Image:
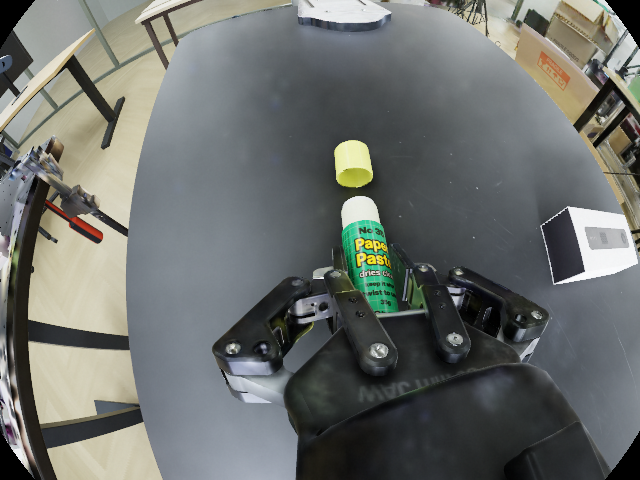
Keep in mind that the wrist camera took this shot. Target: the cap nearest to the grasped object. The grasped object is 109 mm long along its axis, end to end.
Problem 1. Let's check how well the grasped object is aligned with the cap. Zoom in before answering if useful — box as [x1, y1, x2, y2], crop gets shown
[270, 110, 500, 340]
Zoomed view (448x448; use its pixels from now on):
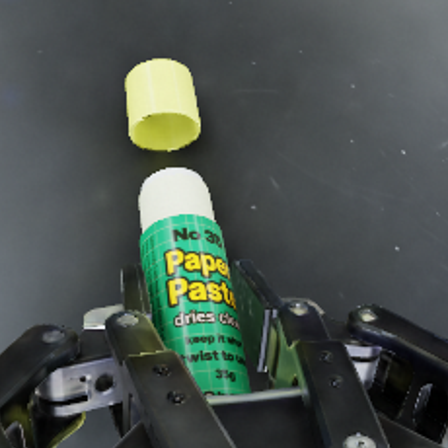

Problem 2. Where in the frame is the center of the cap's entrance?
[165, 132]

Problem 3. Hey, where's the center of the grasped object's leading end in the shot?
[172, 188]

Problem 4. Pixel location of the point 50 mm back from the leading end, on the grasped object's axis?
[189, 301]

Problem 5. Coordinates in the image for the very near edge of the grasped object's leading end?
[169, 166]

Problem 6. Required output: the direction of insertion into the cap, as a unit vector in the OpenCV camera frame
[-0.04, -0.93, 0.36]

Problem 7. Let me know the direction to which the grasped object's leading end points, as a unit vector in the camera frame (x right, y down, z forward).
[-0.03, -0.82, 0.56]

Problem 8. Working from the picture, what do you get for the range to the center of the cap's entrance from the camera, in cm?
21.4 cm

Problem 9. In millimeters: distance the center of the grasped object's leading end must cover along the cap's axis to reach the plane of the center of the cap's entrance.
29 mm

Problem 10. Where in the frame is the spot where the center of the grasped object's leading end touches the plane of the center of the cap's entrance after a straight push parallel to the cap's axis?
[165, 127]

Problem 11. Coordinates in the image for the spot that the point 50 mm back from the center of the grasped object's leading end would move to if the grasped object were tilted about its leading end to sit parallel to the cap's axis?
[185, 314]

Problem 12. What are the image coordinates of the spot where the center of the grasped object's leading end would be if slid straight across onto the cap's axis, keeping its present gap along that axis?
[172, 193]

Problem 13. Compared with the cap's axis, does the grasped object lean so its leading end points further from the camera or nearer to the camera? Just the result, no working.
further

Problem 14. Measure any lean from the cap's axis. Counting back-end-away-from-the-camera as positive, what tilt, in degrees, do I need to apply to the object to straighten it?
13 degrees

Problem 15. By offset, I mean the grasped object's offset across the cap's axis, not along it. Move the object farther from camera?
Yes

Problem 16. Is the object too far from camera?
No
